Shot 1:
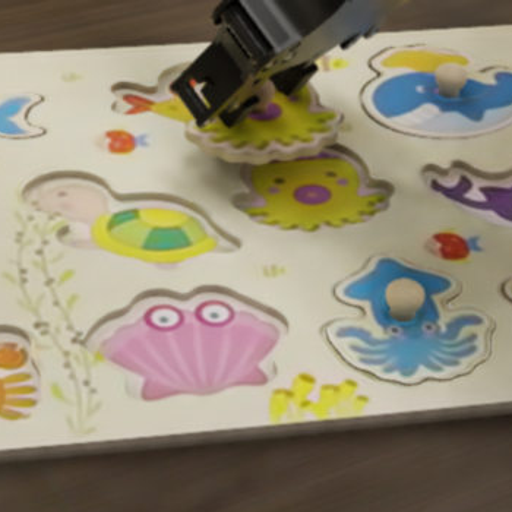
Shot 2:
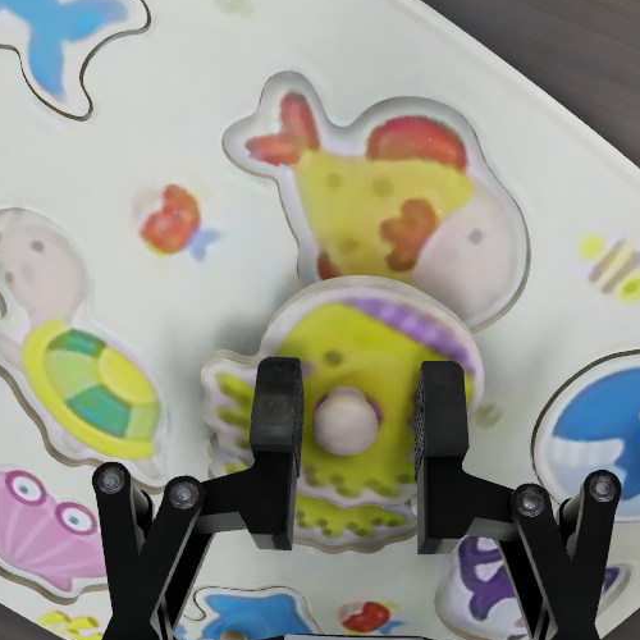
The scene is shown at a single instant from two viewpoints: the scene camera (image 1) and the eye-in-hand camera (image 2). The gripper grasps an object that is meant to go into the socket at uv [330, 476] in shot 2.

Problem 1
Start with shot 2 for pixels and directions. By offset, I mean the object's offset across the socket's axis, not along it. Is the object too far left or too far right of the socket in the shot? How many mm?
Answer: Right, 3 mm
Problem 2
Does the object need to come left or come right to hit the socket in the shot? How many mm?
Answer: Left, 3 mm
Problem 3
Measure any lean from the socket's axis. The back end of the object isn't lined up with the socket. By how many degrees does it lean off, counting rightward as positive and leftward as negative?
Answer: -2°
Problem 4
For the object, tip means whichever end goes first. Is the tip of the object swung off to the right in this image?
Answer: Yes.
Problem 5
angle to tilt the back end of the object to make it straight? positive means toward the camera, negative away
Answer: +3°
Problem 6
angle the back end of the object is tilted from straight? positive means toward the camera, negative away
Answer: -3°
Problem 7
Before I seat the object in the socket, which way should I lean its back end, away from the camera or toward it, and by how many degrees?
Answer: Toward the camera, by 3 degrees.
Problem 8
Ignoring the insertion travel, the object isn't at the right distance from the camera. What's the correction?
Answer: Move it farther from the camera.
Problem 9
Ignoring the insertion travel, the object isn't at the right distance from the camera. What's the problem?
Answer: It's too close to the camera.
